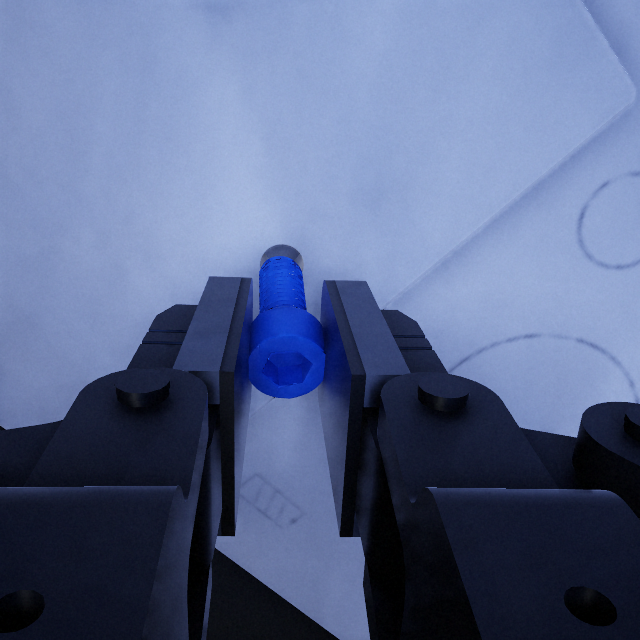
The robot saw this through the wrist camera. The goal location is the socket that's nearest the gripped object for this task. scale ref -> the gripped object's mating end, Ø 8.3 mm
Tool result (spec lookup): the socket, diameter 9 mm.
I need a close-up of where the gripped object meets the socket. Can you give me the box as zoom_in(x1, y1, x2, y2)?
zoom_in(220, 190, 450, 420)
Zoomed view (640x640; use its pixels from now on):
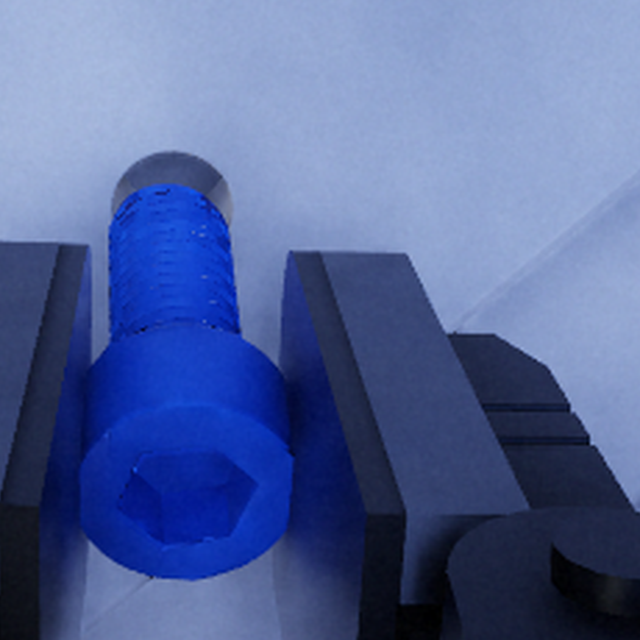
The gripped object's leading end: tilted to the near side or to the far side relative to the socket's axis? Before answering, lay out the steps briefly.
Leading end at [169, 234]
20 mm back along its center line: [182, 407]
If it were straight, that would be at [166, 353]
The difference has a component of 56.4 px to the far side
At about 15.29 px/mm, that's 56.4 / 15.29 = 3.7 mm
Its tail end leans asin(3.7 / 20) = 11° that way, so its leading end points to the near side
Answer: near side
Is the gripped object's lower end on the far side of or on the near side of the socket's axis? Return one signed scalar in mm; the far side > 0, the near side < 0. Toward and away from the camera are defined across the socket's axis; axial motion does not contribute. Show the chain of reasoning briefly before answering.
Leading end at [169, 234], socket at [172, 210]
Gap along the axis ≈ 11.1 mm
Pushed straight in, it lands at [170, 183]
Its miss has a component of 26.3 px to the near side
Scale that way ≈ 12.59 px/mm
Offset = 26.3 / 12.59 = 2.1 mm
Answer: -2.1
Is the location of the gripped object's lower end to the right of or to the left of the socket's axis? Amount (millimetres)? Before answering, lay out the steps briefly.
Leading end at [169, 234], socket at [172, 210]
Gap along the axis ≈ 11.1 mm
Pushed straight in, it lands at [170, 183]
Its miss has a component of 2.6 px left
Scale that way ≈ 13.28 px/mm
Offset = 2.6 / 13.28 = 0.2 mm
Answer: left, 0.2 mm
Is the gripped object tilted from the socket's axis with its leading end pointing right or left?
left
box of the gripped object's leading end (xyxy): [108, 182, 229, 285]
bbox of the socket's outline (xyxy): [113, 153, 231, 265]
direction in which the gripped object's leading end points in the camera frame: [-0.09, -0.58, 0.81]
